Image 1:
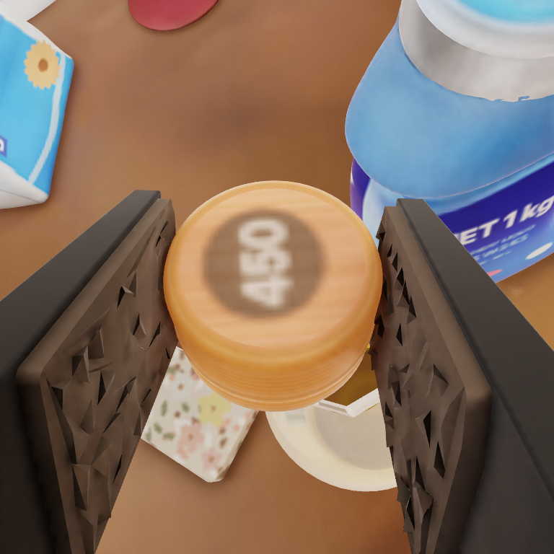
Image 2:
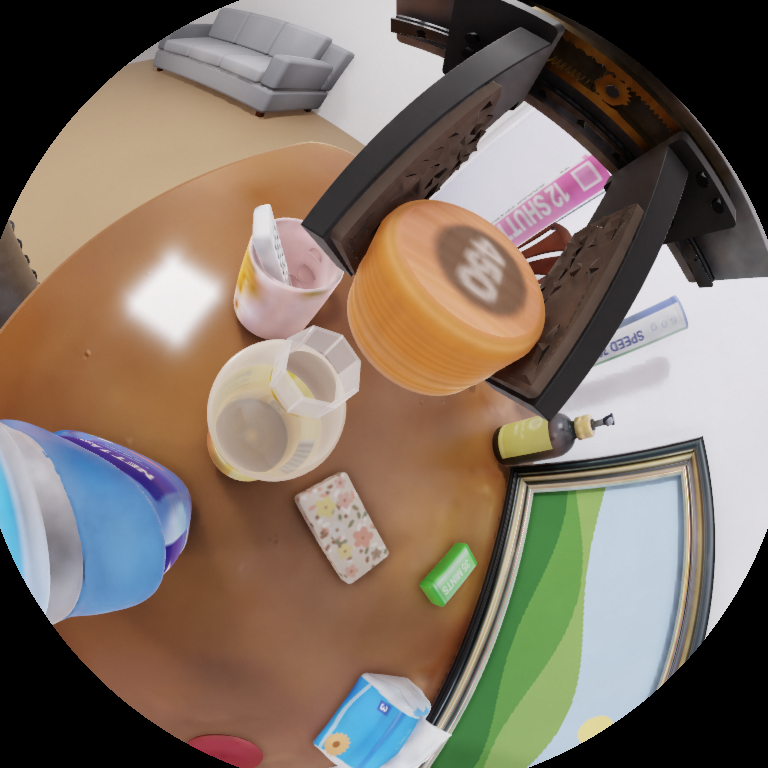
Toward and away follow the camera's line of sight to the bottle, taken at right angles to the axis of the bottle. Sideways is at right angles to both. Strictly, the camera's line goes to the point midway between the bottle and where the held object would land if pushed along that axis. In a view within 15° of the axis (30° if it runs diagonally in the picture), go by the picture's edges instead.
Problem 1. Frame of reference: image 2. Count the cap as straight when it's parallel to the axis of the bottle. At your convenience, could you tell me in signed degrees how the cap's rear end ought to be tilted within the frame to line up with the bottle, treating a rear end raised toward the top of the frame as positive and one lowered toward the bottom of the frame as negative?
-9°
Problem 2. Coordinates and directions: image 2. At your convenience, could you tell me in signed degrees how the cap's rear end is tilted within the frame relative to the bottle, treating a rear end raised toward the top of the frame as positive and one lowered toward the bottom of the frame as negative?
+9°
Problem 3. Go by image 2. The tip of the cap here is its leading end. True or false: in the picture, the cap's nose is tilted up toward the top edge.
False
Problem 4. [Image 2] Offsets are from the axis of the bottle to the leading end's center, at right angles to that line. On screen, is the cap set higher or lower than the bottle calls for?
lower
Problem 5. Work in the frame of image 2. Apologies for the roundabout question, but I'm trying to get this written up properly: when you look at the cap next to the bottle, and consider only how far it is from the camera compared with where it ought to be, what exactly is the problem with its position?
It's too far from the camera
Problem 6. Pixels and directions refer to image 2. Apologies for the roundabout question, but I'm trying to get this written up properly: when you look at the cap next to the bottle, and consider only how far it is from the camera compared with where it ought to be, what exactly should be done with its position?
Move it closer to the camera
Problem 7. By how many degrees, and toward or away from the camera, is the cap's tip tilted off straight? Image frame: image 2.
13 degrees, away from the camera.
